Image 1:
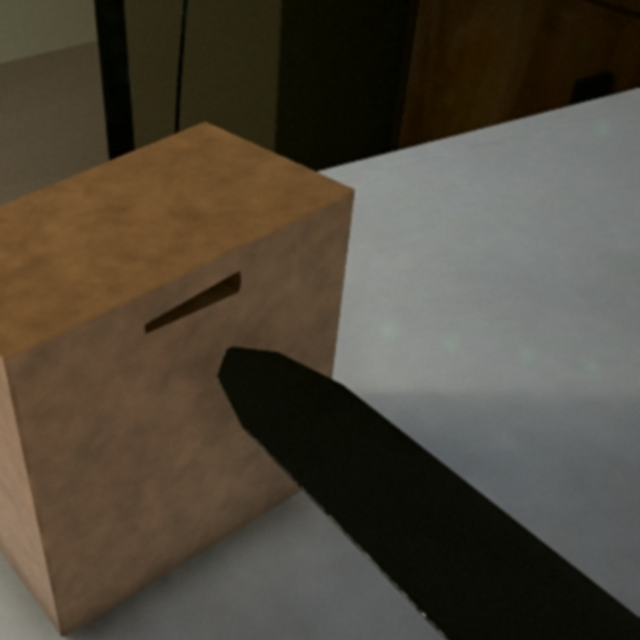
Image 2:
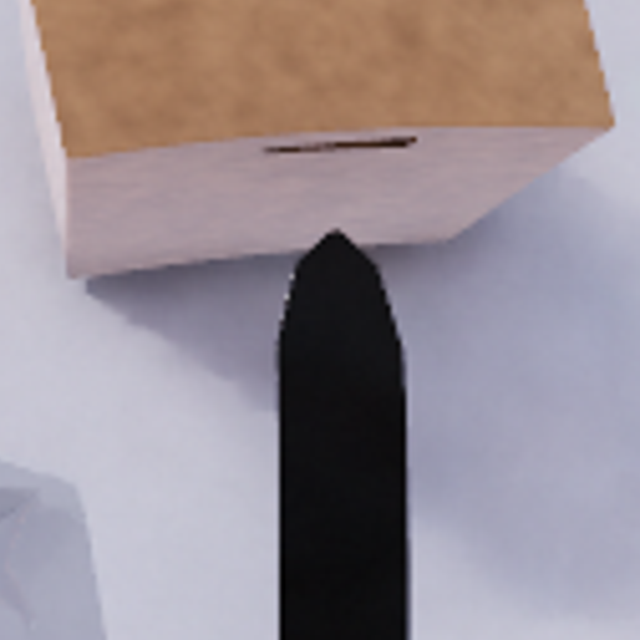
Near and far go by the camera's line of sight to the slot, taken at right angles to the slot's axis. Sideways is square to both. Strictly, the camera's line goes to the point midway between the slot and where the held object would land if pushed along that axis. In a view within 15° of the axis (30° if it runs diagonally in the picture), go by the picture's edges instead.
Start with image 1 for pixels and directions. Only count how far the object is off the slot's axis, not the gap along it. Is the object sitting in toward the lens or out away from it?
in

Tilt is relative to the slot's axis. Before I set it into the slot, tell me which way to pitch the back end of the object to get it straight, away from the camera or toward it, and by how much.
Away from the camera by 8.8°

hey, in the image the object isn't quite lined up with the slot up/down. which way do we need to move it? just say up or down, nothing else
up

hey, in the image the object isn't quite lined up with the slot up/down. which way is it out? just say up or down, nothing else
down

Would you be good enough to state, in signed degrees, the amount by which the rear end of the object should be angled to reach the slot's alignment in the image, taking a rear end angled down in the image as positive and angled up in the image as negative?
-4.7°

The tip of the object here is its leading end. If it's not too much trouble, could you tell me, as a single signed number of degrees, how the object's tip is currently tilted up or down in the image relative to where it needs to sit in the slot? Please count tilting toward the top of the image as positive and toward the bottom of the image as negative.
+4.7°

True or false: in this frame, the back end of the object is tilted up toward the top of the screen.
False
